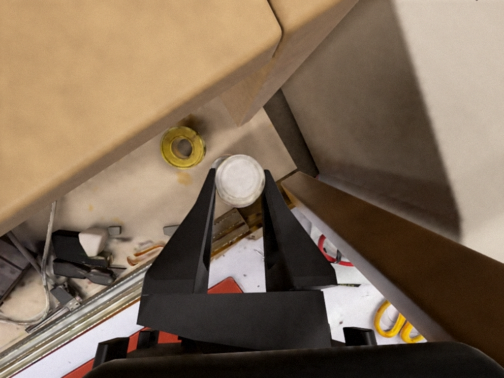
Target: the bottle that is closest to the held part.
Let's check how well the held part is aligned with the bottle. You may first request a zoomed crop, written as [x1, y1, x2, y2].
[180, 120, 290, 230]
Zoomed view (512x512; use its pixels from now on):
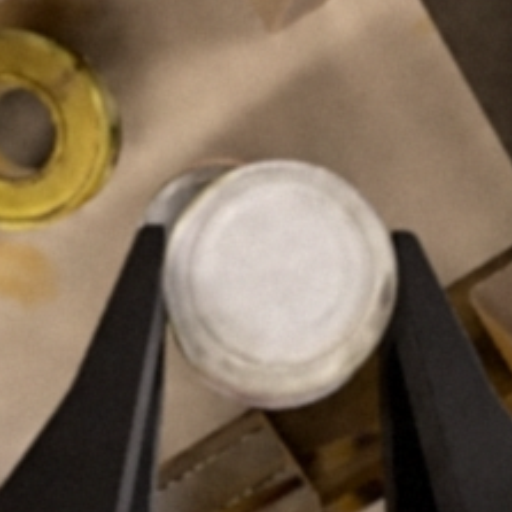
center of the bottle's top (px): (219, 261)
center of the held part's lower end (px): (276, 295)
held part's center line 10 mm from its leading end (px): (280, 280)
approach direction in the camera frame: [-0.09, -0.21, 0.97]
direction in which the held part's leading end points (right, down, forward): [-0.11, 0.18, 0.98]
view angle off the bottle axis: 9°

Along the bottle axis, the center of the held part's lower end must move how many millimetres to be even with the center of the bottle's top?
Can't tell exactly from nearly end-on: roughly 0 to 16 mm. A side view would help.
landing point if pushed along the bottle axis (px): (274, 285)
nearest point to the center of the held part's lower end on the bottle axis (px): (218, 270)

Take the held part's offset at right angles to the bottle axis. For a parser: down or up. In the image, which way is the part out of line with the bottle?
down

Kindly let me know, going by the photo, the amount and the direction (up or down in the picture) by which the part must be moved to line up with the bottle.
Up, 3.7 mm

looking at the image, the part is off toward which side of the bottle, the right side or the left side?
the right side

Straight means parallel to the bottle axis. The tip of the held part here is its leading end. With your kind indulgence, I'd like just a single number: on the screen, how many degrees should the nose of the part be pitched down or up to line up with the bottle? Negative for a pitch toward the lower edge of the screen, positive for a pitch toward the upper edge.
+23°
